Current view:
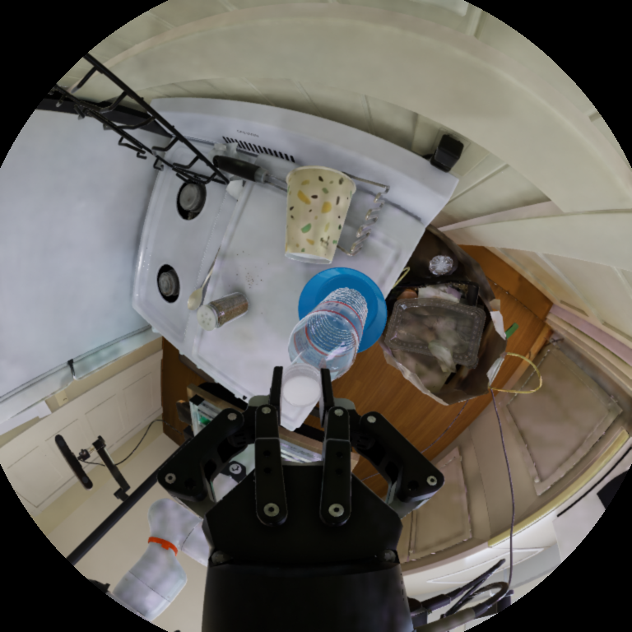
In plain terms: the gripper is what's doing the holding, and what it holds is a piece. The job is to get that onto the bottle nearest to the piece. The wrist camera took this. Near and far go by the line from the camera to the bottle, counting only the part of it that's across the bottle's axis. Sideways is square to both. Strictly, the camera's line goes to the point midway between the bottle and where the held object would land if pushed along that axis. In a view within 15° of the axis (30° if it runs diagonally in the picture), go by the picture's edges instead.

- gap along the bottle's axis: 9.1 mm
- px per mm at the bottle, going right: 1.4
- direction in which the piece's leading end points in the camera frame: [-0.07, -0.32, 0.95]
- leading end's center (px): [301, 380]
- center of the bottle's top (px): [305, 373]
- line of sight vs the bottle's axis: 36 degrees
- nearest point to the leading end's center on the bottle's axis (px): [301, 379]
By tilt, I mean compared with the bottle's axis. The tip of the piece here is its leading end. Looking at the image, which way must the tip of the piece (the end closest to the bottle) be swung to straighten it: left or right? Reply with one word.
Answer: right
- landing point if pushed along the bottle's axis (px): [305, 373]
